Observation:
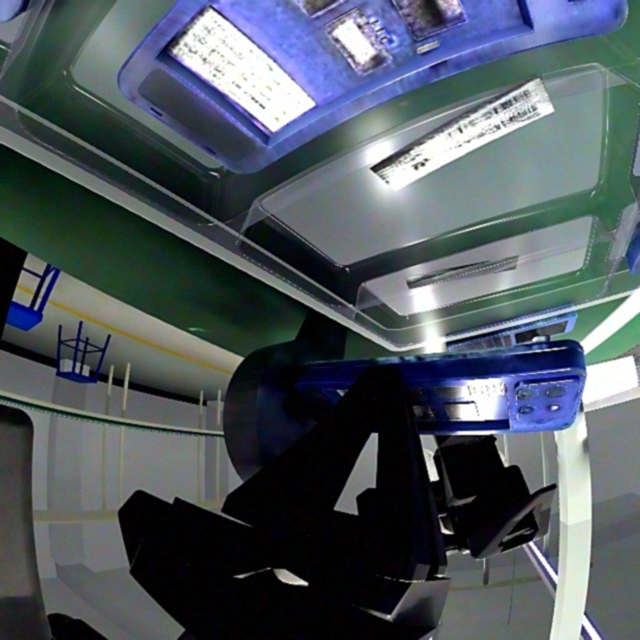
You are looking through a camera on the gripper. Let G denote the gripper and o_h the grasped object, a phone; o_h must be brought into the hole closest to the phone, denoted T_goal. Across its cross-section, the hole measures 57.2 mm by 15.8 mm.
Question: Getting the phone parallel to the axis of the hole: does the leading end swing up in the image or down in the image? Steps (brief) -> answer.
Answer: Leading end at (319, 399)
50 mm back along its center line: (407, 400)
If it were straight, that would be at (407, 388)
The difference has a component of 11.8 px down in the image
At about 2.1 px/mm, that's 11.8 / 2.1 = 5.6 mm
Its rear end leans asin(5.6 / 50) = 6° that way, so its leading end points up in the image
So: Down
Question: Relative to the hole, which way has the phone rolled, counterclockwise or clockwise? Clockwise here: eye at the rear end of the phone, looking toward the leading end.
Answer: Counterclockwise
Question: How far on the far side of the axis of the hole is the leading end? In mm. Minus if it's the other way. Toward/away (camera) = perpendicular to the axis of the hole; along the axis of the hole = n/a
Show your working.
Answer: Leading end at (319, 399), hole at (315, 420)
Gap along the axis ≈ 2.3 mm
Pushed straight in, it lands at (316, 400)
Its miss has a component of 2.8 px farther from the camera
Scale that way ≈ 1.03 px/mm
Offset = 2.8 / 1.03 = 2.7 mm
So: 2.7
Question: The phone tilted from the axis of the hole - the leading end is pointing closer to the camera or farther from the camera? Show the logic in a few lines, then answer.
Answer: Leading end at (319, 399)
50 mm back along its center line: (407, 400)
If it were straight, that would be at (407, 388)
The difference has a component of 1.2 px closer to the camera
At about 0.66 px/mm, that's 1.2 / 0.66 = 1.8 mm
Its rear end leans asin(1.8 / 50) = 2° that way, so its leading end points farther from the camera
So: Farther
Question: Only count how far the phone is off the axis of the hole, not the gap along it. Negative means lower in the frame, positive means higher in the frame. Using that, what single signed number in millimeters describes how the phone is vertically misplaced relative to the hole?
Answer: +11.3 mm
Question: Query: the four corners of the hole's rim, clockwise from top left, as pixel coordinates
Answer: (289, 379), (342, 431), (337, 454), (280, 406)
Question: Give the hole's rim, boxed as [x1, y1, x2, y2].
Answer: [280, 379, 342, 454]
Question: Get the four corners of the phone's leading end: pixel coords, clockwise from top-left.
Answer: (300, 365), (342, 409), (336, 429), (291, 387)
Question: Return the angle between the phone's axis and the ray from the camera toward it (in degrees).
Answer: 55°
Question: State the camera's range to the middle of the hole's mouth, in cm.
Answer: 18.0 cm
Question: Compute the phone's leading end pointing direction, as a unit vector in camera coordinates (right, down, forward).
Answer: [-0.82, 0.12, 0.57]
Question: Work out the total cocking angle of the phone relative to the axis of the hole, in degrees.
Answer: 7°
